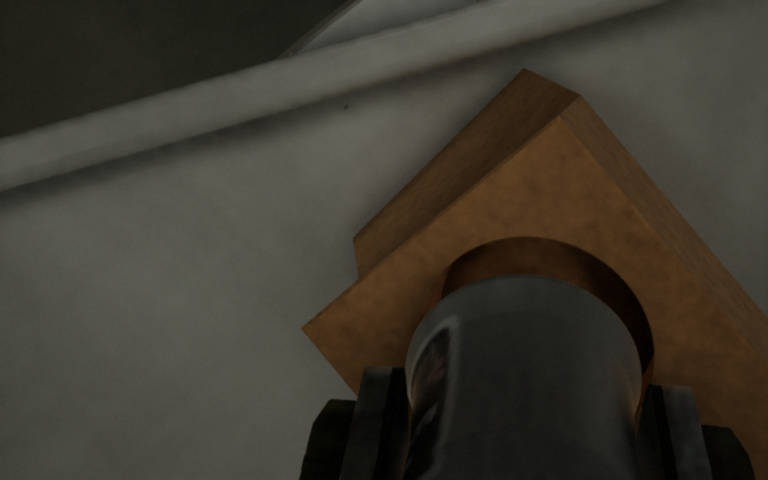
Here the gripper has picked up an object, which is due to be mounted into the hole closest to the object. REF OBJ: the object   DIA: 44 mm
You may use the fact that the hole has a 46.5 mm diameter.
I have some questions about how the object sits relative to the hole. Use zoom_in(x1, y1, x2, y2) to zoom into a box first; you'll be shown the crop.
zoom_in(308, 20, 768, 480)
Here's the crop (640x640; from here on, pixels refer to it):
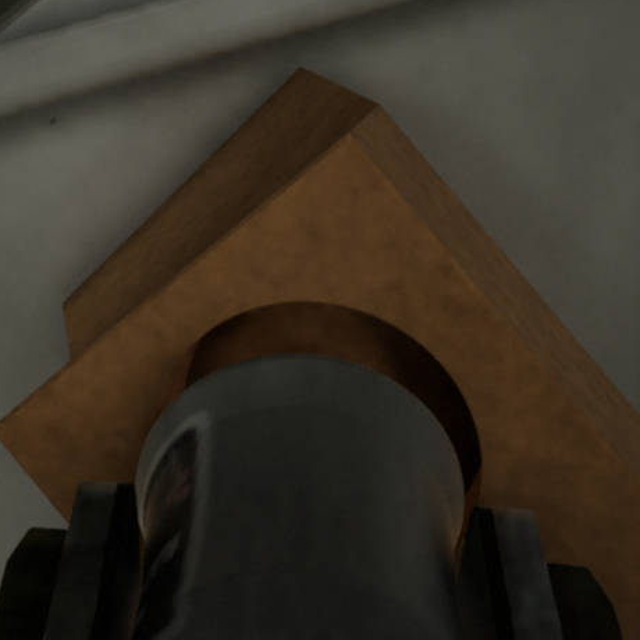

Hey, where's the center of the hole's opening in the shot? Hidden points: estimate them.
x=310, y=460

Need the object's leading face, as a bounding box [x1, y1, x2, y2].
[137, 350, 461, 622]

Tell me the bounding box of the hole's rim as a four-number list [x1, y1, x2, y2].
[153, 301, 480, 609]

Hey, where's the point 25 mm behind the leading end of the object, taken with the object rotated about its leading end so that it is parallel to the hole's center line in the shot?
x=258, y=577

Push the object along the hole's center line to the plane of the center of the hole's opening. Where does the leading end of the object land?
x=305, y=474

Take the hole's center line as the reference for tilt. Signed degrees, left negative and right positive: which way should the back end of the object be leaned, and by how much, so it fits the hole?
-13°

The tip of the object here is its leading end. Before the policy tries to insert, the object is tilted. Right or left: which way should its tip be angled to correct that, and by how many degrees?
Right, 13 degrees

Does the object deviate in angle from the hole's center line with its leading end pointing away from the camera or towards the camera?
Towards

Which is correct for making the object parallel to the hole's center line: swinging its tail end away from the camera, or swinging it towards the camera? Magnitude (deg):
Towards, 5°

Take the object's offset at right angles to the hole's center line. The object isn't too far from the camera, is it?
Yes, it is.

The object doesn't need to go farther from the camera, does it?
No, it doesn't.

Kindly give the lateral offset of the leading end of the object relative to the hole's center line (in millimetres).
2 mm
